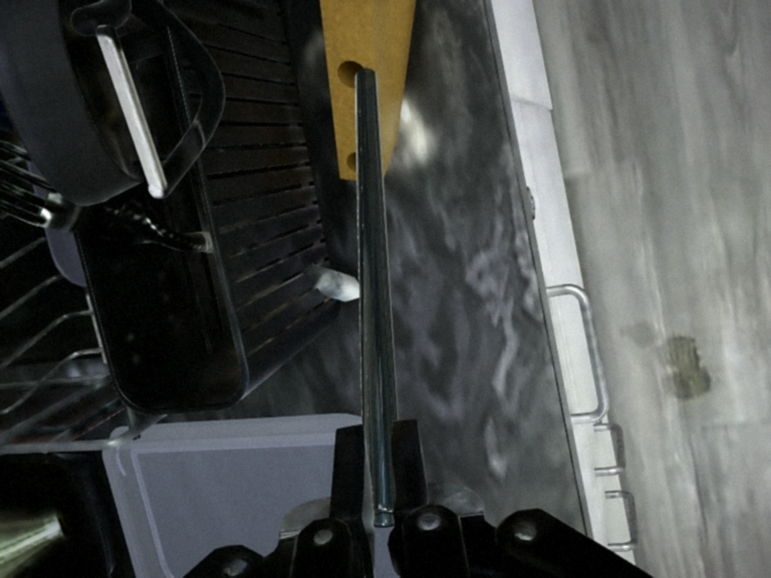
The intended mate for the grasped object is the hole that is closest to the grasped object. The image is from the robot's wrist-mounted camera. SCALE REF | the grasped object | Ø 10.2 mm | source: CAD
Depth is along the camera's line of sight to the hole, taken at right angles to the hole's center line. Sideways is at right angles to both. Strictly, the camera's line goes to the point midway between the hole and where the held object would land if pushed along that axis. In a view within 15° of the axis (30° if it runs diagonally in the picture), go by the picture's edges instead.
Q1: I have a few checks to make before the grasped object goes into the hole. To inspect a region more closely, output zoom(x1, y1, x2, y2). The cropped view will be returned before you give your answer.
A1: zoom(330, 20, 440, 130)
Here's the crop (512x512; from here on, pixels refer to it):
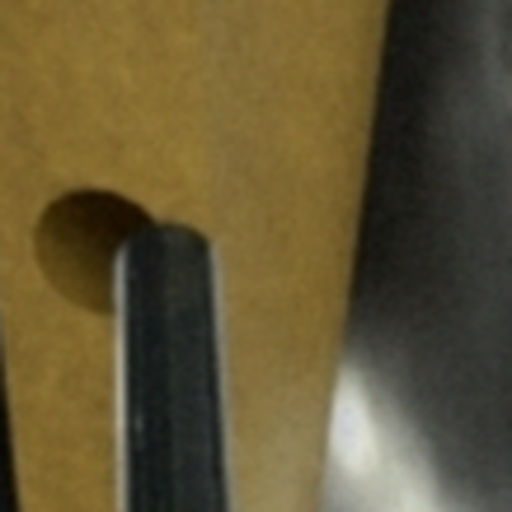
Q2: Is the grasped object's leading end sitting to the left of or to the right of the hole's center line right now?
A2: Right
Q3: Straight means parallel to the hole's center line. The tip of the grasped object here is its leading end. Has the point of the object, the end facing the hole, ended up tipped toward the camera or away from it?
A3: Away from it
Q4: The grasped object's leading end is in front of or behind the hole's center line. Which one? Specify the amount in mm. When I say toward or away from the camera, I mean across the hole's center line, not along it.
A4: 3.5 mm in front
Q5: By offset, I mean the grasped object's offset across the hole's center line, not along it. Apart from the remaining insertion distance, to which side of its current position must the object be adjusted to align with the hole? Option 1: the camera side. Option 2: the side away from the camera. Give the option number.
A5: 2
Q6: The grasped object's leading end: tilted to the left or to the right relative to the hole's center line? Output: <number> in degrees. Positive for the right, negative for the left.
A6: -12.8
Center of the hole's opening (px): (101, 252)
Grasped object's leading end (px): (167, 268)
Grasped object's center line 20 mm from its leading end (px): (172, 378)
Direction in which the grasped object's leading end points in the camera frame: [-0.04, -0.73, 0.68]
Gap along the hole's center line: 2.6 mm
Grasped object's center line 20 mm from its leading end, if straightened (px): (118, 380)
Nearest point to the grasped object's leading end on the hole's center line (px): (95, 266)
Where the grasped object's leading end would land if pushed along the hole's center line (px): (174, 254)
